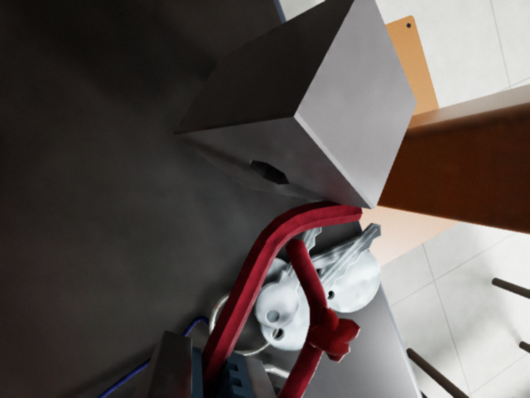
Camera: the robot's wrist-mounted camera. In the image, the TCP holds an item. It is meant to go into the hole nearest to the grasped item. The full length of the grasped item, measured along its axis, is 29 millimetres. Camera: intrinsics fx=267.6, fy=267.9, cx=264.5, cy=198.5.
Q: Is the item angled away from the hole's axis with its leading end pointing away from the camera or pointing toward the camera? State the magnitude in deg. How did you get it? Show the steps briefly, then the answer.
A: If it were straight, the item would be seen about 82° from end-on
It's seen about 88° from end-on
Its tail end leans 88 - 82 = 6° away from the camera, so its leading end points toward the camera
So: toward, 6 degrees
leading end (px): [272, 231]
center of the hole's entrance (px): [268, 173]
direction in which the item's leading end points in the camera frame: [0.43, -0.89, 0.14]
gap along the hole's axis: 11.7 mm
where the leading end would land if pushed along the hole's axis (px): [295, 185]
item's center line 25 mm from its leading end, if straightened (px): [216, 348]
